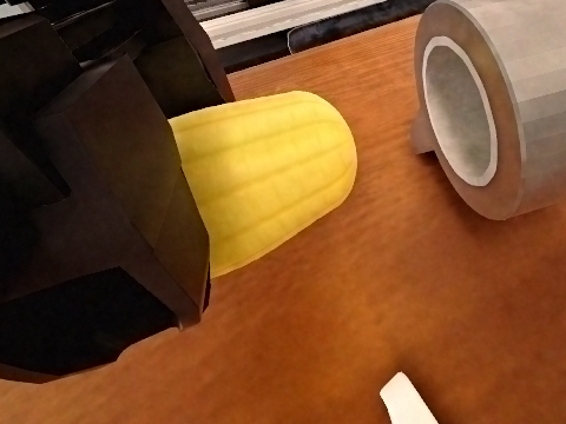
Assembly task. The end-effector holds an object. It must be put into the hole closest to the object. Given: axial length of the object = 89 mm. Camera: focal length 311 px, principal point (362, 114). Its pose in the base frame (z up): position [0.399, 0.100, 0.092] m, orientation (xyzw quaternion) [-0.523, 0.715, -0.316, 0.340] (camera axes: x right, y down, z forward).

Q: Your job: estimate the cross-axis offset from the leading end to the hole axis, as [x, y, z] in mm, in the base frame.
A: [0.3, 0.0, -0.7]
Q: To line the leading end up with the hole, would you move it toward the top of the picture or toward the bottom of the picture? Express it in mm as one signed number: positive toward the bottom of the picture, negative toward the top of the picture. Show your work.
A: Leading end at (351, 137), hole at (452, 111)
Gap along the axis ≈ 26.2 mm
Pushed straight in, it lands at (452, 110)
Its miss has a component of 1.5 px toward the top of the picture
Scale that way ≈ 3.98 px/mm
Offset = 1.5 / 3.98 = 0.4 mm
So: +0.4
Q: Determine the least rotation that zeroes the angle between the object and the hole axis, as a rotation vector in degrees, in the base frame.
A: [0, 0, -8]
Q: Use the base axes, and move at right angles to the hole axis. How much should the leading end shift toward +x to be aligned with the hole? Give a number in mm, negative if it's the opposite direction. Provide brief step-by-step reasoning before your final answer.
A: Move toward the bottom of the picture ≈ 0.4 mm, along [-0.62, 0.00, -0.78]
Move away from the viewer ≈ 0.7 mm, along [0.78, 0.00, -0.62]
x: 0.4 × -0.62 + 0.7 × 0.78 = 0.3 mm
So: +0.3
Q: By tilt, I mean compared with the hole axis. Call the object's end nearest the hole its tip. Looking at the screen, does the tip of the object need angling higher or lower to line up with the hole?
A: Lower
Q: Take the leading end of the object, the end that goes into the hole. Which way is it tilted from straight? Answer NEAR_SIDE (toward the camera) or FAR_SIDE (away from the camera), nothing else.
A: FAR_SIDE
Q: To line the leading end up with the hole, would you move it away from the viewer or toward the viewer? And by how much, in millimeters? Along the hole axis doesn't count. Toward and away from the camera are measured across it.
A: away, 0.7 mm
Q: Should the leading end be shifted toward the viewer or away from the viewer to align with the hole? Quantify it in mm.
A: away, 0.7 mm
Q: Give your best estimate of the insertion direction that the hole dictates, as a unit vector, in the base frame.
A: [0.00, -1.00, 0.00]
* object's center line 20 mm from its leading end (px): (270, 166)
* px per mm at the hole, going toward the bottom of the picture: 4.0
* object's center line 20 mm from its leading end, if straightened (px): (269, 159)
